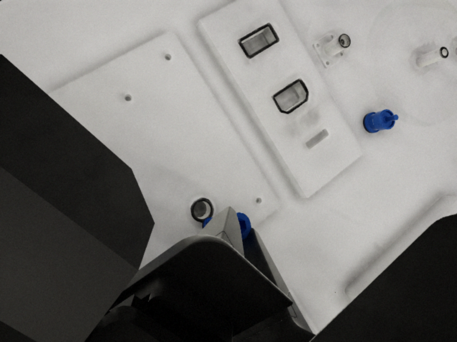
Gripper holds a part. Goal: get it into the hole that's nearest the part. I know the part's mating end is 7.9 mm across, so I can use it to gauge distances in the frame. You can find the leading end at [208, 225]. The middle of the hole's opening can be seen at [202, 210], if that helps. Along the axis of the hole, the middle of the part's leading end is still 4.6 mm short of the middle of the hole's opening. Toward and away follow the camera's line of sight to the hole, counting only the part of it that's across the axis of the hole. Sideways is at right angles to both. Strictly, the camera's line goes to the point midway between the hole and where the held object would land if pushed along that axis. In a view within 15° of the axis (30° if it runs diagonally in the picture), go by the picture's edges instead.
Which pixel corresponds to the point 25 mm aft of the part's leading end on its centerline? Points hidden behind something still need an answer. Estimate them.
[236, 226]
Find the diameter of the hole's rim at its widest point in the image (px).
18 px
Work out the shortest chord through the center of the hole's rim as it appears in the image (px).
17 px
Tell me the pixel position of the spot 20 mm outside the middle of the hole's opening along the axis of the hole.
[213, 213]
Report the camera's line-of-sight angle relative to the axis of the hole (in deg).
15°
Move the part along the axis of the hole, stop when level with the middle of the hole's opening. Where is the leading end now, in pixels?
[206, 224]
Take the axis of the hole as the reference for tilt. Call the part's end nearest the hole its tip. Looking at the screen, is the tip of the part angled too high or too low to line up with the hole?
Too low
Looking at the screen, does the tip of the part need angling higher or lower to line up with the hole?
Higher
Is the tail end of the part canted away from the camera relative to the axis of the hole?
Yes
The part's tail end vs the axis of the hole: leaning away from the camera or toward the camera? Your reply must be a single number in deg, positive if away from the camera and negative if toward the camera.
12
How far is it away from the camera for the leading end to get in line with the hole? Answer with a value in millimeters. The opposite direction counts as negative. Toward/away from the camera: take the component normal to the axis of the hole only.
-5
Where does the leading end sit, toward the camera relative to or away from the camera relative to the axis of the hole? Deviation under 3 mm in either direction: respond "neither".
Away
